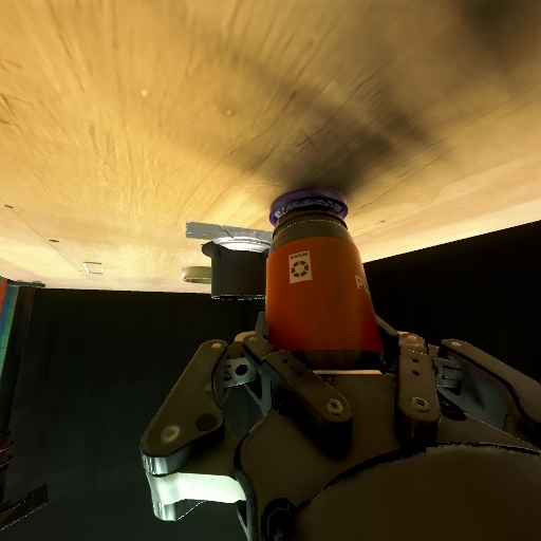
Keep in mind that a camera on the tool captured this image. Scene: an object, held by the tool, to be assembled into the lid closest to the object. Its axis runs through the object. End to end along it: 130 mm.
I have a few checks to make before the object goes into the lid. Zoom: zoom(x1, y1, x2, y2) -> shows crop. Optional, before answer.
zoom(180, 150, 420, 390)
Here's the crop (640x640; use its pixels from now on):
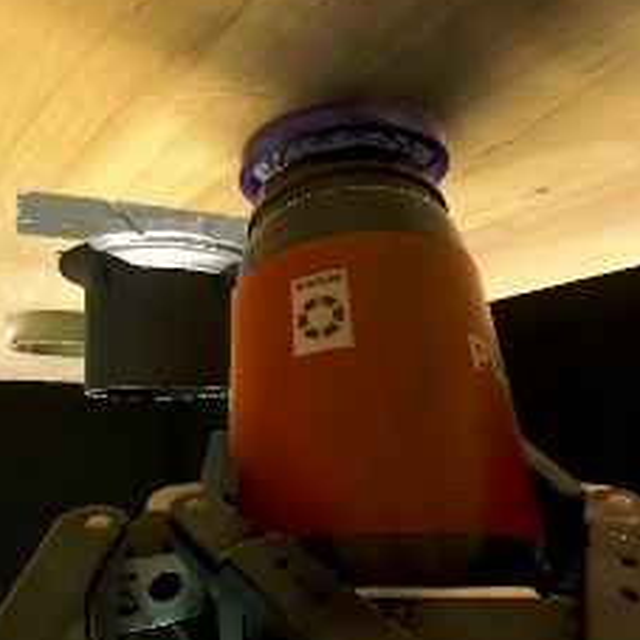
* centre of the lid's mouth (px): (340, 180)
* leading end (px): (342, 210)
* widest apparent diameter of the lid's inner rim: 188 px
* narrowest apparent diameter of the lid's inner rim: 80 px
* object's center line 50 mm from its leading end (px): (357, 349)
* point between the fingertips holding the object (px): (353, 454)
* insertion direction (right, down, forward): [-0.02, -0.98, 0.20]
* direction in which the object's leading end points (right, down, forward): [0.00, -0.88, 0.48]
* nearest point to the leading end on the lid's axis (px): (342, 208)
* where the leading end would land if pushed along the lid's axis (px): (341, 182)
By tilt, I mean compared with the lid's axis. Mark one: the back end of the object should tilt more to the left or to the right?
left
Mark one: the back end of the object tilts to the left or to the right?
right
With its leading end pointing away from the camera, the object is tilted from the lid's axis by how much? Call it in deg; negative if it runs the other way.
17
